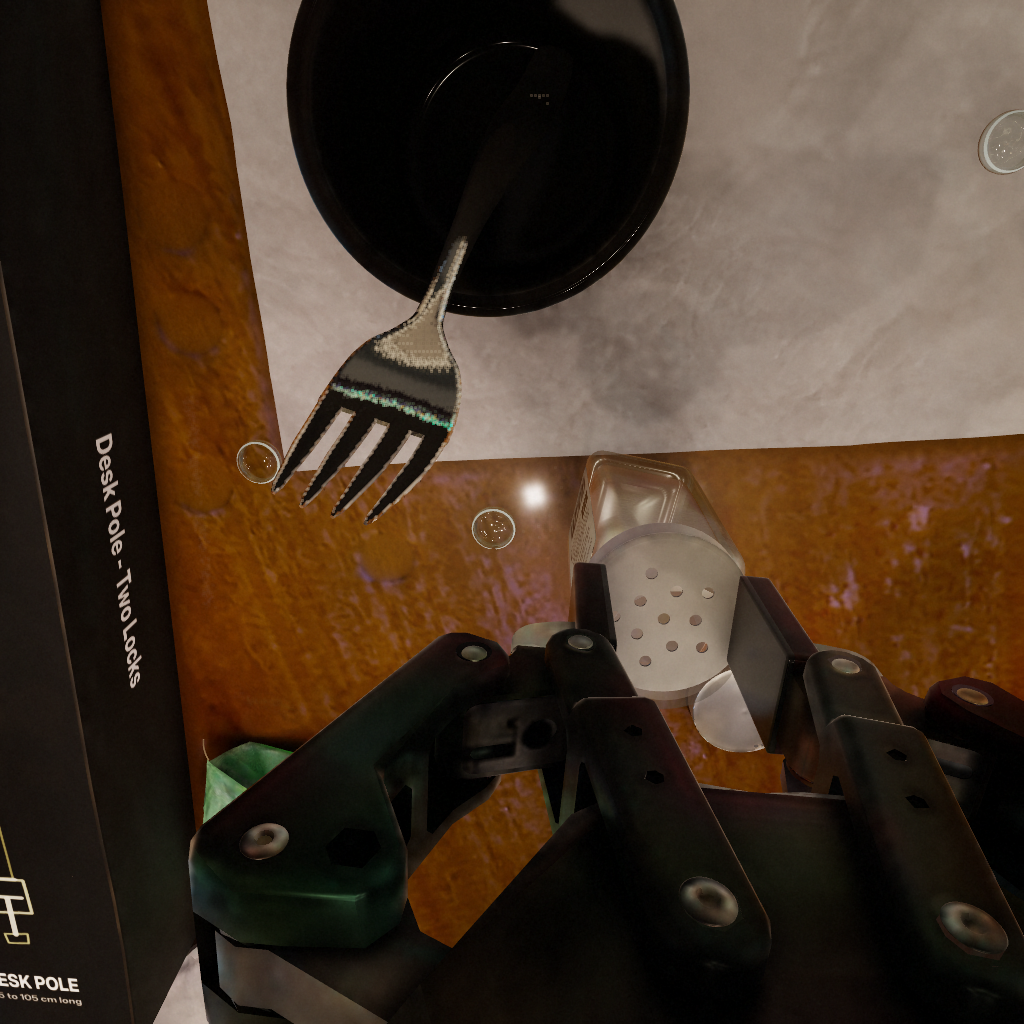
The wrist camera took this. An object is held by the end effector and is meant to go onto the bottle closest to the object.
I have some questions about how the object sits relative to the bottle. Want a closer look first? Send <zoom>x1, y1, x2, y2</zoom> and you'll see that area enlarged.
<zoom>500, 440, 900, 840</zoom>
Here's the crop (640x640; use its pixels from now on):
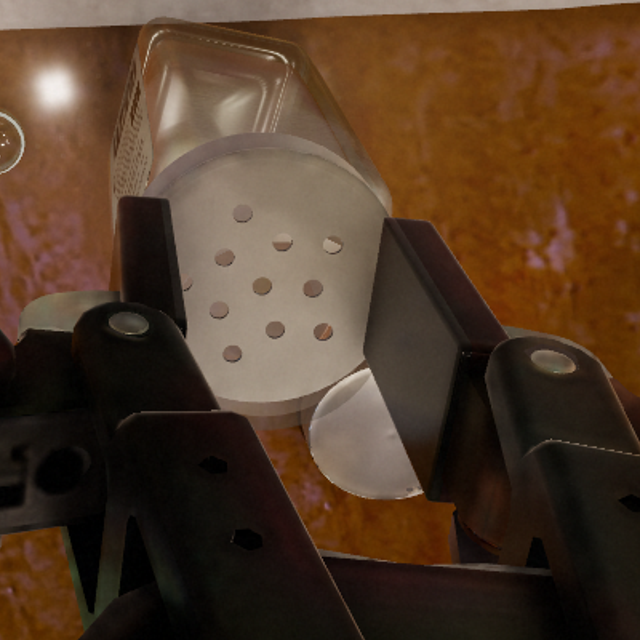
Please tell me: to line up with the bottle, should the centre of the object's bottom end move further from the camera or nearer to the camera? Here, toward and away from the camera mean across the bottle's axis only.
further
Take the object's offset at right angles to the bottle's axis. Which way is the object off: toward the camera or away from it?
Toward the camera, 15 mm.
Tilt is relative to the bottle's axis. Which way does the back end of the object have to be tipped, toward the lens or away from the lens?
Away from the lens
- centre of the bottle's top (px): (267, 332)
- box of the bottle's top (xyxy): [149, 226, 387, 430]
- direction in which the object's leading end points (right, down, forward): [0.05, -0.27, 0.96]
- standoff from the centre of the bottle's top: 3 mm
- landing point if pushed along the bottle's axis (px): (252, 249)
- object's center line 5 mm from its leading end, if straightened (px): (259, 273)
